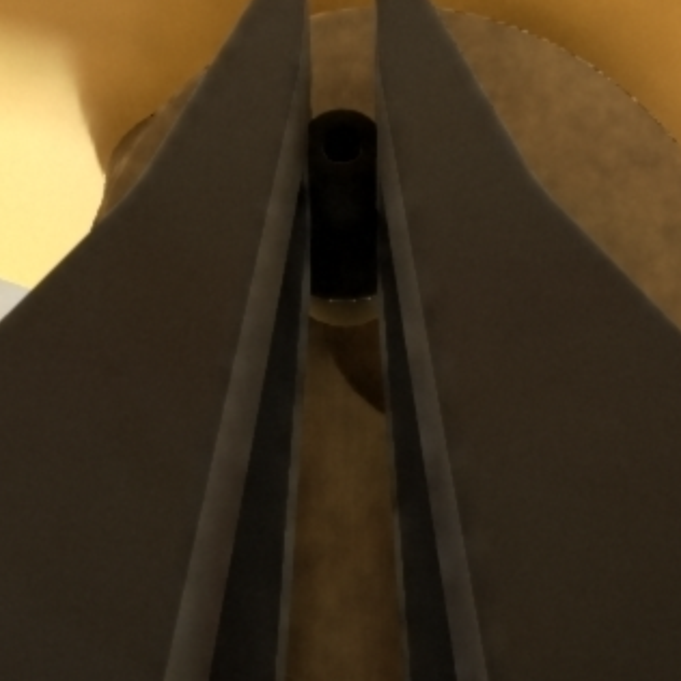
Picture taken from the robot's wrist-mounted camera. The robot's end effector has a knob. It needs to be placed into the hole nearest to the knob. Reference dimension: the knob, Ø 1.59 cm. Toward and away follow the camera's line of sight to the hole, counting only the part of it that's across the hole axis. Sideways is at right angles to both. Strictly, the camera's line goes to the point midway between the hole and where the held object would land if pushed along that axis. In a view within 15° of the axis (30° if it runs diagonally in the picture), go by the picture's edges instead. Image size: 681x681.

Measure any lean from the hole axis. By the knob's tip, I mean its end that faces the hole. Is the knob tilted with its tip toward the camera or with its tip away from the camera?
It's tilted 2° with its tip toward the camera.

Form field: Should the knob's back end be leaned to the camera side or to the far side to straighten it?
The back end should be leaned 2° to the camera side.

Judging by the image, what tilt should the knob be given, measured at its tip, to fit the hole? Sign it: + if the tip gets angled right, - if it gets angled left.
-12°
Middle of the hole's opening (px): (432, 310)
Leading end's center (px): (345, 271)
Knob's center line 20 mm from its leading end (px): (341, 149)
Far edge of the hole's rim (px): (479, 216)
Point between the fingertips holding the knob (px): (342, 31)
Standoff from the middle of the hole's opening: 0.3 cm
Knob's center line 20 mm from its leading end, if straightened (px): (385, 180)
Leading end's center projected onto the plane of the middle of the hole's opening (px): (340, 283)
